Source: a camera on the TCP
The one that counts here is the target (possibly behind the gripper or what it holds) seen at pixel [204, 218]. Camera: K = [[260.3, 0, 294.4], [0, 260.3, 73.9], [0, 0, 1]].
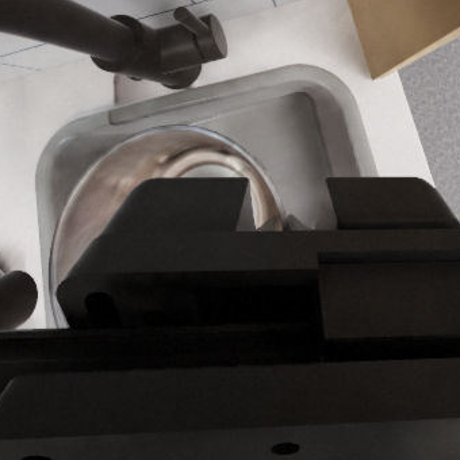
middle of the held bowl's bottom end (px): (208, 216)
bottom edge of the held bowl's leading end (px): (203, 288)
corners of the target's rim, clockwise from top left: (42, 140), (331, 64), (401, 313), (62, 391)
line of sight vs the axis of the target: 29°
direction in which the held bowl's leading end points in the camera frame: [0.09, 0.21, 0.97]
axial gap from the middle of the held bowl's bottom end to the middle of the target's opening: 8 mm
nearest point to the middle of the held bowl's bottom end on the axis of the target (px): (199, 223)
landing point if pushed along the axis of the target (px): (213, 212)
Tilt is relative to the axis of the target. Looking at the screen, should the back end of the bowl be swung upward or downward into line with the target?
downward
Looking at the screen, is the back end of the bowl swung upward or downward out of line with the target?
upward
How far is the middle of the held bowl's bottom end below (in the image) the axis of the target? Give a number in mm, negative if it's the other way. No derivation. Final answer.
-4
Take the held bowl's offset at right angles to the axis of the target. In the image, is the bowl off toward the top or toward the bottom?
Top
